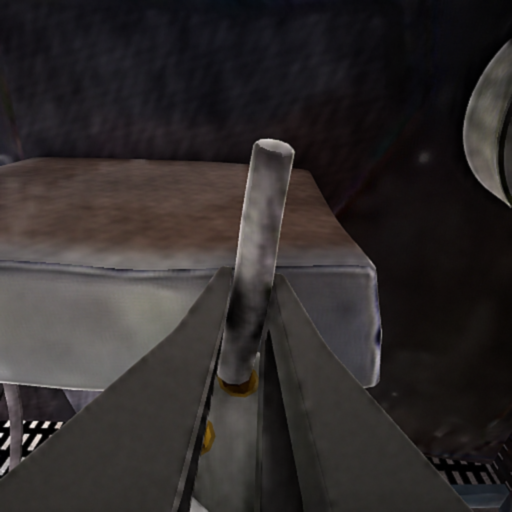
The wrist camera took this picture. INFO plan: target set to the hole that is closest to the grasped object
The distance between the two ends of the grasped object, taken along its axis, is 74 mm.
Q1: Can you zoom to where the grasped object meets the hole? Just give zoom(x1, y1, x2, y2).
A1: zoom(110, 210, 370, 470)
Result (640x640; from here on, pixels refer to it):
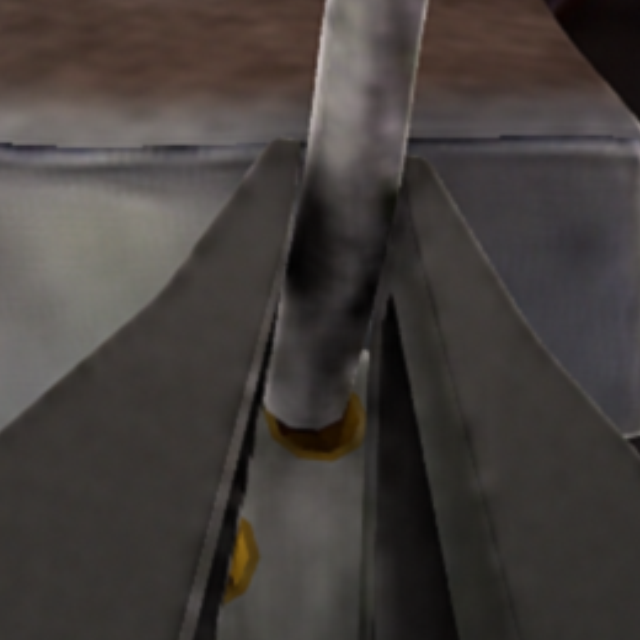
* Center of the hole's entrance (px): (316, 416)
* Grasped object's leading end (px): (304, 394)
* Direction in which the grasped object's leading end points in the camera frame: [-0.16, 0.79, 0.60]
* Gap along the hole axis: 15.4 mm
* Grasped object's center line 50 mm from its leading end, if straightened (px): (371, 85)
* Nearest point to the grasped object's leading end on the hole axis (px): (332, 351)
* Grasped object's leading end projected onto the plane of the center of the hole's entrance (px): (290, 459)
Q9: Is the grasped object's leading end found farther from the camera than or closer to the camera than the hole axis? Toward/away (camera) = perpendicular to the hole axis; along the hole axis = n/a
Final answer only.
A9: Closer
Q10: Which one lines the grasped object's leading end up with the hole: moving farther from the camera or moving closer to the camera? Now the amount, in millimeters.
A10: Farther, 7.8 mm
